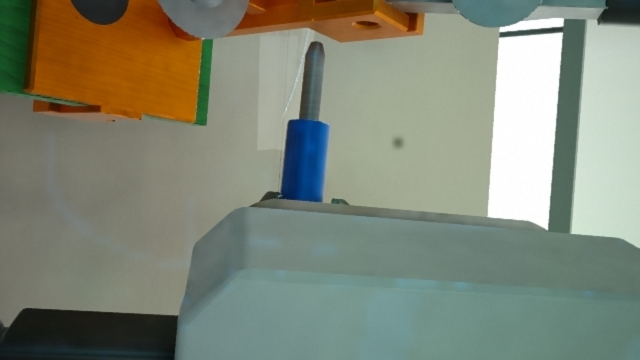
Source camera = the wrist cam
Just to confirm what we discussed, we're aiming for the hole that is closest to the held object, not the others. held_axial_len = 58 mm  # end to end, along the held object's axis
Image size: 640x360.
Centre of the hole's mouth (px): [366, 25]
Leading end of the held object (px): [316, 42]
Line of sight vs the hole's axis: 75 degrees
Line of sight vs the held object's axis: 71 degrees
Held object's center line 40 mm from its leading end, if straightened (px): [304, 177]
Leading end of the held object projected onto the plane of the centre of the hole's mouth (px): [317, 31]

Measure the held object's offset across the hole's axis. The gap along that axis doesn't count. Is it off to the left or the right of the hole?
left

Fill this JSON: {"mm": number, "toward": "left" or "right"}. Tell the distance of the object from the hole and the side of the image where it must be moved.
{"mm": 14, "toward": "right"}

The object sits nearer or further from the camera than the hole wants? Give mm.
Further, 12 mm.

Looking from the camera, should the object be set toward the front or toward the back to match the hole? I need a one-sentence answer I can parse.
It should be set toward the front.

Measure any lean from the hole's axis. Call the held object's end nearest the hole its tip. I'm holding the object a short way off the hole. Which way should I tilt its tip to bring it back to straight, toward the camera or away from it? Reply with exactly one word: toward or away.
toward

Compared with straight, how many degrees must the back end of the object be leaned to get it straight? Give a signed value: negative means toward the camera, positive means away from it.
+6°
